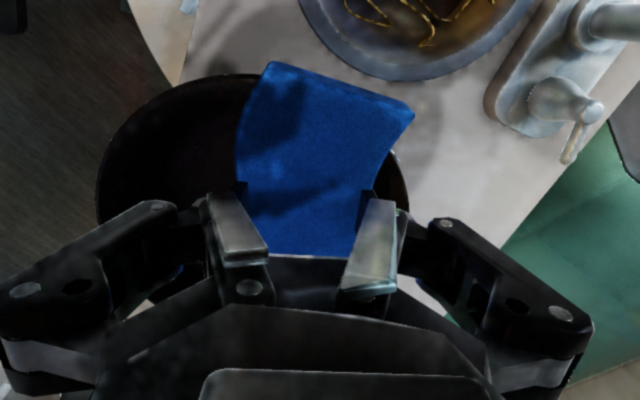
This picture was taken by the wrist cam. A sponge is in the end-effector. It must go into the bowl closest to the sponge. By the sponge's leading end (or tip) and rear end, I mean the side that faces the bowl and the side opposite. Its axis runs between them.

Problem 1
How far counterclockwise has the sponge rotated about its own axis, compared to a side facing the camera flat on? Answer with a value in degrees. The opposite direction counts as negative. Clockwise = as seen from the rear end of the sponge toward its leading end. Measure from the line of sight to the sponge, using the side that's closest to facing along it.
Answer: -11

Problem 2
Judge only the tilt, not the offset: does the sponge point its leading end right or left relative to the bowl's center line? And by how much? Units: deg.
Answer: 0 degrees

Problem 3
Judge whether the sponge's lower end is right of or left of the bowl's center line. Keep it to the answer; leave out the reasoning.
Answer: right

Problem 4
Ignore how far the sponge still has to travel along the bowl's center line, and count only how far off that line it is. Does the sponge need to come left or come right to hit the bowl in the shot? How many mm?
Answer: Left, 22.6 mm

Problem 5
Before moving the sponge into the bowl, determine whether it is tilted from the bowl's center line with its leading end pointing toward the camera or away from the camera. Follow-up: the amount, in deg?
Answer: toward, 2 degrees

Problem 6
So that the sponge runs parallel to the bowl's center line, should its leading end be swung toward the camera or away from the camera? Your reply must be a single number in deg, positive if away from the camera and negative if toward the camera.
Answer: 2

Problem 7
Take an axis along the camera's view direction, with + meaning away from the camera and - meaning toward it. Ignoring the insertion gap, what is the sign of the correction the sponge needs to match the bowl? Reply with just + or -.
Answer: +

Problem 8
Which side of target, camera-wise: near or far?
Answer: Near.
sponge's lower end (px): (305, 189)
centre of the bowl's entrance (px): (257, 234)
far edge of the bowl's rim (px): (247, 337)
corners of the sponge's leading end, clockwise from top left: (249, 56), (409, 92), (344, 281), (226, 264)
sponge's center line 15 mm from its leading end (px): (305, 205)
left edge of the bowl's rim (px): (99, 216)
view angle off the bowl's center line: 35 degrees
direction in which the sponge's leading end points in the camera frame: [-0.03, -0.51, 0.86]
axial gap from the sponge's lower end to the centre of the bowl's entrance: 6.3 mm
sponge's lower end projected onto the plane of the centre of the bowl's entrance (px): (305, 184)
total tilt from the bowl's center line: 2 degrees
